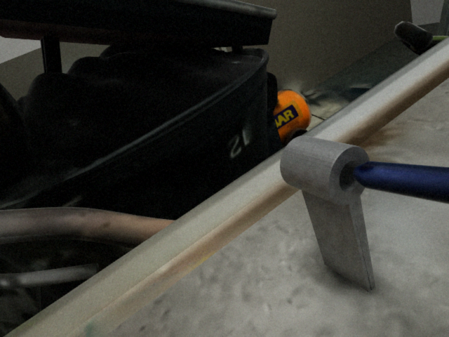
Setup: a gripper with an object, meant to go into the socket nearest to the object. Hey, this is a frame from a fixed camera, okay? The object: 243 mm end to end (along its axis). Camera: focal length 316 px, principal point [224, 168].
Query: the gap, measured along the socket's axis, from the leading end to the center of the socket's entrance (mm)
1 mm
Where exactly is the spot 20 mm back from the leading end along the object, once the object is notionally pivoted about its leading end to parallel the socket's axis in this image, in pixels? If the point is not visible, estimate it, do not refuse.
[408, 187]
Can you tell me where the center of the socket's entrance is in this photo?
[350, 176]
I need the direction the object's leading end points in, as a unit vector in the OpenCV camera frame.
[-0.59, -0.11, 0.80]
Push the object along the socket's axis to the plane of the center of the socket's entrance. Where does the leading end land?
[354, 172]
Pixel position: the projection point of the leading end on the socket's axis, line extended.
[352, 177]
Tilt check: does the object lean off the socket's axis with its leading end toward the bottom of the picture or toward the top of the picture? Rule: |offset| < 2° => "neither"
down
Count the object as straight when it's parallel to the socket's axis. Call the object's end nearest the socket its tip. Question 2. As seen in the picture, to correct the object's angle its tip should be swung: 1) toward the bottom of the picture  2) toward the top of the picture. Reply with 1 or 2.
2
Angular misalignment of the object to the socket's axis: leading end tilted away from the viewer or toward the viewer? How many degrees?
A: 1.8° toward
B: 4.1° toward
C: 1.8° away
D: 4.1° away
B
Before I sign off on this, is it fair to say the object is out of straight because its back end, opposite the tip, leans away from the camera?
Yes
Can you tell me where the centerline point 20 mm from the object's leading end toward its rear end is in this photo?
[412, 180]
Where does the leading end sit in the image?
[356, 173]
